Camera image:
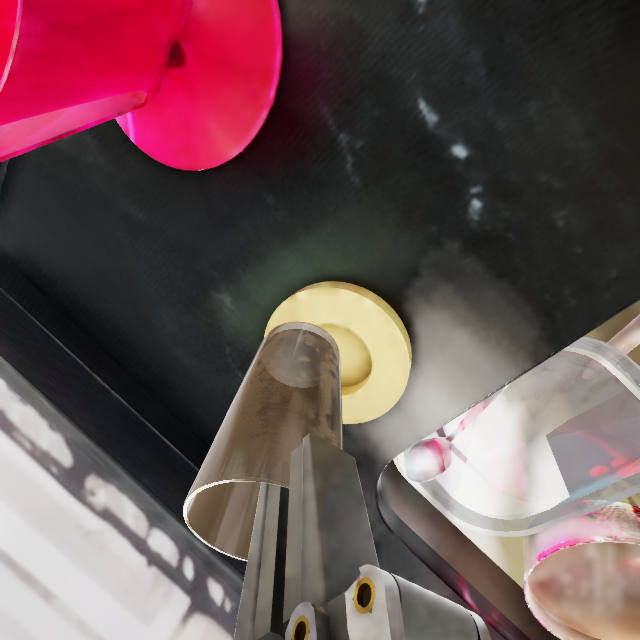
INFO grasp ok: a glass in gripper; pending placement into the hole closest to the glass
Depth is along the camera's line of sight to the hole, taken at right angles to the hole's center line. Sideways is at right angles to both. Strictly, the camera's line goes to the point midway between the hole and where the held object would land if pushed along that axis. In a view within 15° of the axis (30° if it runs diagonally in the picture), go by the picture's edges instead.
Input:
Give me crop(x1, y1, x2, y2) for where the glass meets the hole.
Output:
crop(200, 210, 450, 460)
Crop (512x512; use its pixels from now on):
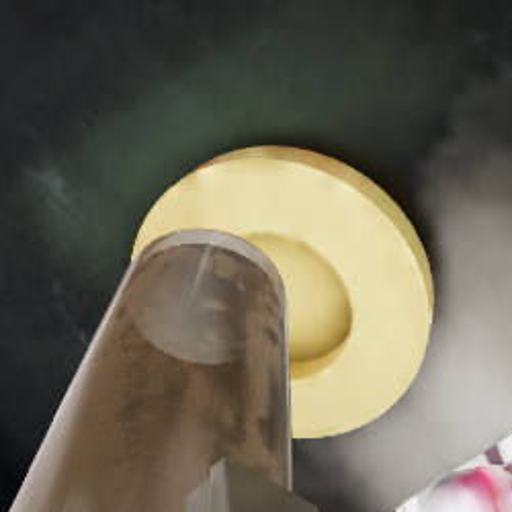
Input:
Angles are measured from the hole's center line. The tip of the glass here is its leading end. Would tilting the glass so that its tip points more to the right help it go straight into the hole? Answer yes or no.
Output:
yes
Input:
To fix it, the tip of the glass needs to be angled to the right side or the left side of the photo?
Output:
It needs to be angled to the right side.
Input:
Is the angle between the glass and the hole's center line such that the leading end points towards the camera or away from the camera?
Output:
Towards
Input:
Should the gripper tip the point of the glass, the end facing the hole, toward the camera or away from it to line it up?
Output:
Away from it
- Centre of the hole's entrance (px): (269, 308)
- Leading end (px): (206, 292)
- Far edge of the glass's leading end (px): (170, 342)
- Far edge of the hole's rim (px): (229, 362)
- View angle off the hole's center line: 32 degrees
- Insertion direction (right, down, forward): [0.31, -0.36, 0.88]
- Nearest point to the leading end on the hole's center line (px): (262, 321)
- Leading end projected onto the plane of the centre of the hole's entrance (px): (215, 281)
